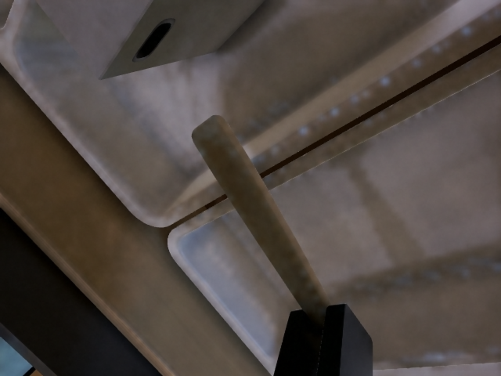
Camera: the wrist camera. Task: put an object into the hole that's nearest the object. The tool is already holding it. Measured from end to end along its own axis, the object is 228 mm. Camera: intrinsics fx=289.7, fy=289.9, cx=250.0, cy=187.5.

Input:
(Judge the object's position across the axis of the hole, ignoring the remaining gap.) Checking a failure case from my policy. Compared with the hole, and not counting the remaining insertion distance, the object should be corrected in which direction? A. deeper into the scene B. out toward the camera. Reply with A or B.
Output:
A
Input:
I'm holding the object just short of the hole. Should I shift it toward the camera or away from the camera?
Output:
I should shift it away from the camera.
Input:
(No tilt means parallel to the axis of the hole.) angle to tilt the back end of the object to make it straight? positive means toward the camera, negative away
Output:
-2°
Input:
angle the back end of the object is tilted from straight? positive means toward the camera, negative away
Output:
+2°
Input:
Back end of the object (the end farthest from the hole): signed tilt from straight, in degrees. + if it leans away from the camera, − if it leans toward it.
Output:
-2°
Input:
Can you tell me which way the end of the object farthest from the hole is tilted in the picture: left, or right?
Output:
Left
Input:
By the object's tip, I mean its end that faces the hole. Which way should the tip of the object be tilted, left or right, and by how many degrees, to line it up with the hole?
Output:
Left, 5 degrees
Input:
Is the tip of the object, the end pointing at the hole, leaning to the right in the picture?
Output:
Yes
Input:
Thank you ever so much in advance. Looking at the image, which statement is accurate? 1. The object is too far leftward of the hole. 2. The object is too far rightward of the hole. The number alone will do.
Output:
1
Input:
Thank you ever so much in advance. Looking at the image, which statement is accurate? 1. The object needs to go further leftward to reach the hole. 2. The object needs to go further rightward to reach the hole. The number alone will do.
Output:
2
